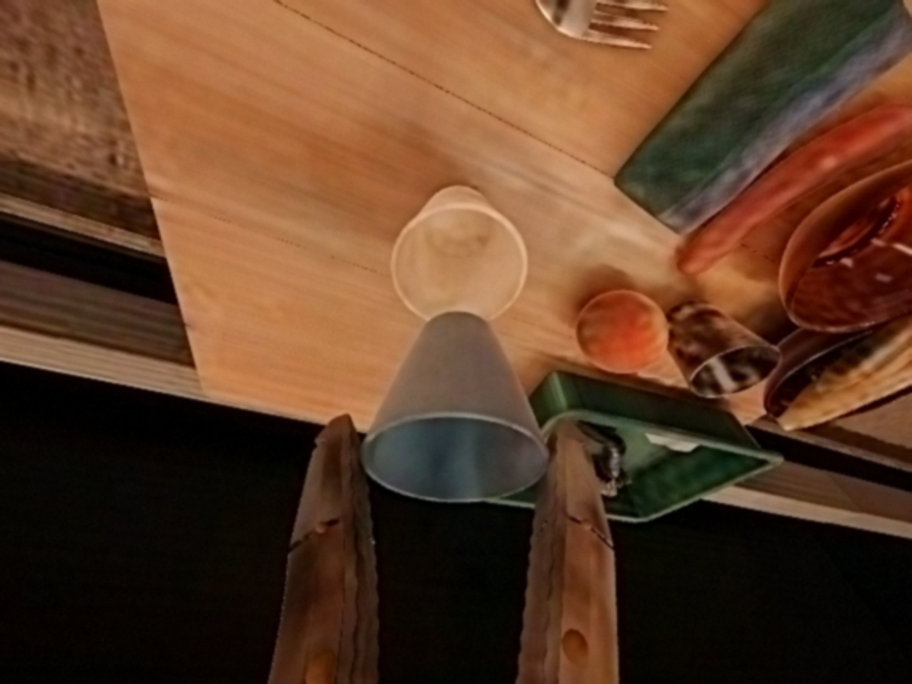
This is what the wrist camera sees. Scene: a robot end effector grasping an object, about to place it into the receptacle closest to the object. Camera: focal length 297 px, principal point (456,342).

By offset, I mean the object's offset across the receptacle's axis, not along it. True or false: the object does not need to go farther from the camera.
True
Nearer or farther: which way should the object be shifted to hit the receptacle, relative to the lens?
Nearer
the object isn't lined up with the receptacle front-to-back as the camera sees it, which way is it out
back, away from the camera
